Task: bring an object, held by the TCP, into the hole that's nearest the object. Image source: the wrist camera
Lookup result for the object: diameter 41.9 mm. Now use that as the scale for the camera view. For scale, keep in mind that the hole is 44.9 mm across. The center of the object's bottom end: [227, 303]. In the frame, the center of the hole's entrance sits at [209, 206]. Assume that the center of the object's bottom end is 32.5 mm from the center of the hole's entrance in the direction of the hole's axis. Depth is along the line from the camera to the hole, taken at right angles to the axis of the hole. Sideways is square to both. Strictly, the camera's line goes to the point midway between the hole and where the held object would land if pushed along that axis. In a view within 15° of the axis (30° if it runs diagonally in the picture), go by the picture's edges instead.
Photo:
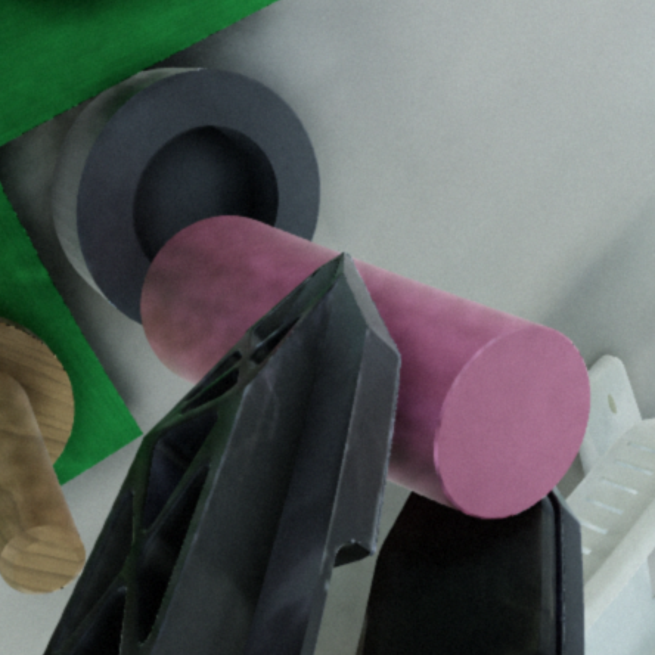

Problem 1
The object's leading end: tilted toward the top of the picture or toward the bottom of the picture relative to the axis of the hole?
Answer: down
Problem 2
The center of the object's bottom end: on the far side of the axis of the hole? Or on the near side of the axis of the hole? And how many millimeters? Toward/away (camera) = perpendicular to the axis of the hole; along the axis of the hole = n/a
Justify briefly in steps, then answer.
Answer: Leading end at [227, 303], hole at [209, 206]
Gap along the axis ≈ 32.5 mm
Pushed straight in, it lands at [171, 269]
Its miss has a component of 5.3 px to the near side
Scale that way ≈ 3.21 px/mm
Offset = 5.3 / 3.21 = 1.7 mm
Answer: 1.7 mm to the near side
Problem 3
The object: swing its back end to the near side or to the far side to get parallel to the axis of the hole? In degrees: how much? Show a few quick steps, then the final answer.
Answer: Leading end at [227, 303]
50 mm back along its center line: [319, 344]
If it were straight, that would be at [356, 376]
The difference has a component of 42.5 px to the near side
At about 4.1 px/mm, that's 42.5 / 4.1 = 10.4 mm
Its back end leans asin(10.4 / 50) = 12° that way, so its leading end points to the far side
Answer: 12° to the far side
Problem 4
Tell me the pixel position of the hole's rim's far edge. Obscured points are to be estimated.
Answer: [269, 238]
